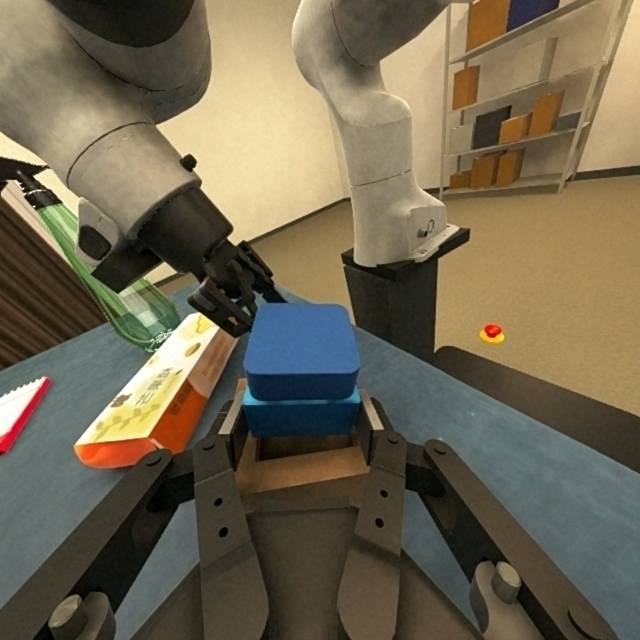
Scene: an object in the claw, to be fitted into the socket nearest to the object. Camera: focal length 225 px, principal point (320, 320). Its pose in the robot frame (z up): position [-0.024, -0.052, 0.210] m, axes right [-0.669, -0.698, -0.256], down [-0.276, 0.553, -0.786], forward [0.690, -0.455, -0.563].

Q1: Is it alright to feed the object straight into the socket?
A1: Not yet. Tilt the object's tail end 17 degrees away from the camera, pivoting on its leading end. Roll it 6 degrees counterclockwise, as seen from its tail end. Shift the object 1 mm right and 7 mm toward the camera. Then guide it straight in.

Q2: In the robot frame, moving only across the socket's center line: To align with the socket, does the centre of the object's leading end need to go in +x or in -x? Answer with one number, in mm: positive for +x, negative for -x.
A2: -6

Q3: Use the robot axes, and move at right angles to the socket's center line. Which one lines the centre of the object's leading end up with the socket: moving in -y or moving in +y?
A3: +y

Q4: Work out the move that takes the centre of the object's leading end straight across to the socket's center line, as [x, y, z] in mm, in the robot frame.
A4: [-6.0, 2.9, 1.1]

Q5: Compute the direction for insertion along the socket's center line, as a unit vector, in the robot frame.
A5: [0.00, 0.36, -0.93]
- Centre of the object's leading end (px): (302, 392)
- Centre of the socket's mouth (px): (304, 412)
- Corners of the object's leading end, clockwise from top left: (265, 359), (339, 359), (351, 434), (251, 437)
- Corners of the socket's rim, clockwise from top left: (261, 388), (337, 381), (363, 445), (254, 462)
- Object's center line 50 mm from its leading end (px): (303, 343)
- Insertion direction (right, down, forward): [-0.01, 0.93, 0.36]
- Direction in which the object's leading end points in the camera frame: [-0.05, 0.78, 0.62]
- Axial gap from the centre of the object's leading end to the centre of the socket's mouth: 13 mm
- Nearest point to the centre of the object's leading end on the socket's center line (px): (304, 398)
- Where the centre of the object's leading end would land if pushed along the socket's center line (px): (303, 406)
